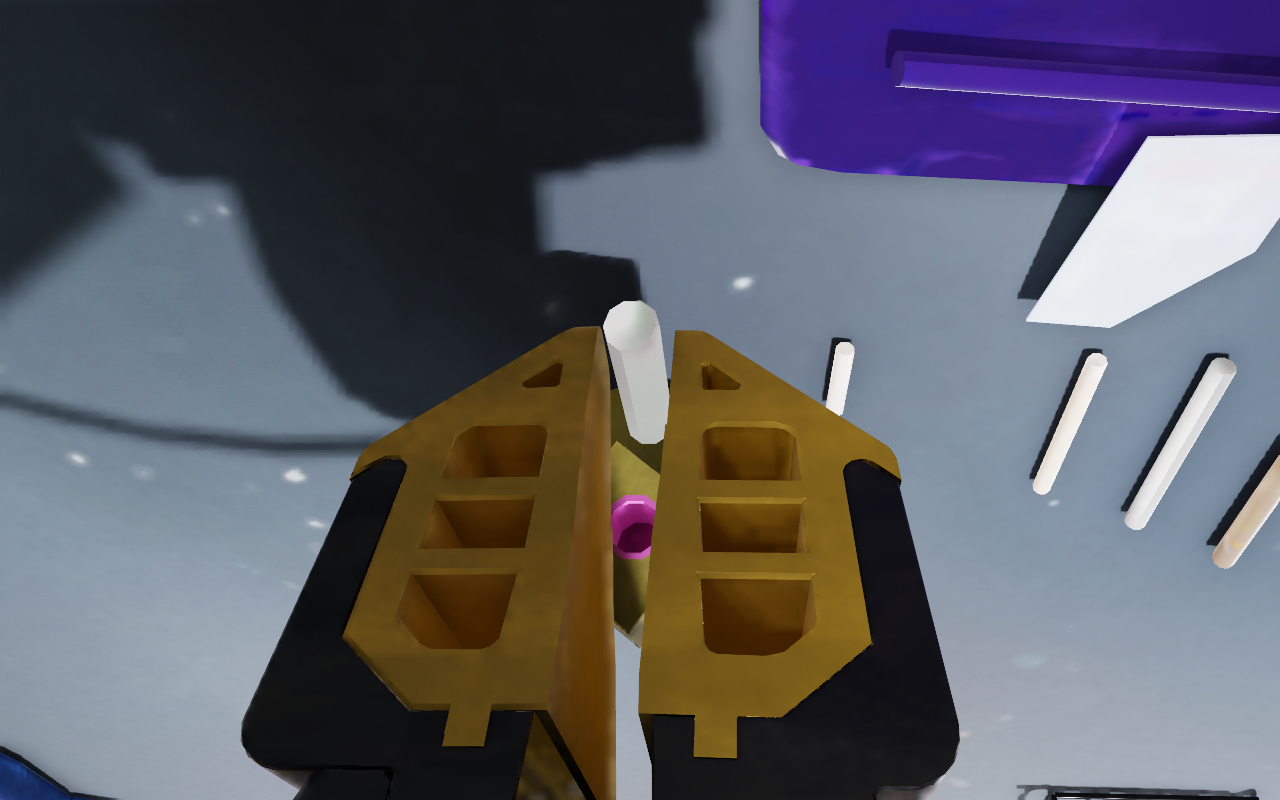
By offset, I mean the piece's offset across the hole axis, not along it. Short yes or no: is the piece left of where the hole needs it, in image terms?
No
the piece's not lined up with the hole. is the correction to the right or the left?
to the left
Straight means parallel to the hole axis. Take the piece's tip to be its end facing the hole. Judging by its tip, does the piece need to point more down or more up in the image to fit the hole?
up
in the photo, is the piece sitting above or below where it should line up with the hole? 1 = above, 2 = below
1
